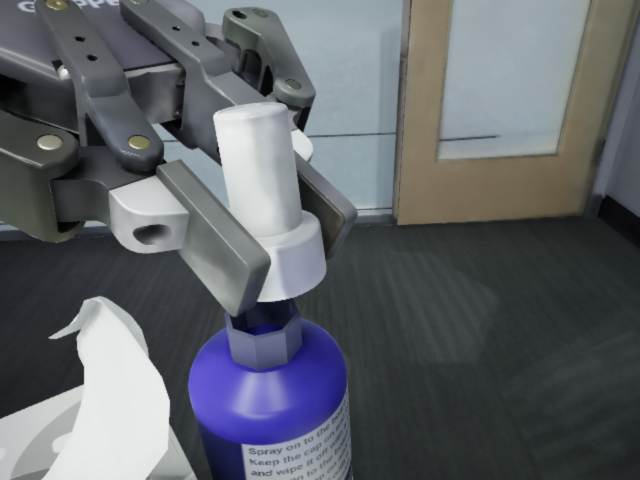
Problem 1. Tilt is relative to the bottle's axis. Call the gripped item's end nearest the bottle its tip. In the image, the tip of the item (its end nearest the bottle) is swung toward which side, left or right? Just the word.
right
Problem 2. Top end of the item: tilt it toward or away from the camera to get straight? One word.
toward
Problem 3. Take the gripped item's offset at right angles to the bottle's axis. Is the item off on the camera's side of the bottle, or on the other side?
the camera's side
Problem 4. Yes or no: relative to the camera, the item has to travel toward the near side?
No
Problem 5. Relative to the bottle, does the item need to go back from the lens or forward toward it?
Back from the lens, 1 mm.
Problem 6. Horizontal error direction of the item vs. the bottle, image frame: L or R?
R
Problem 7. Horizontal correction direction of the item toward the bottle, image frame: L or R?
L
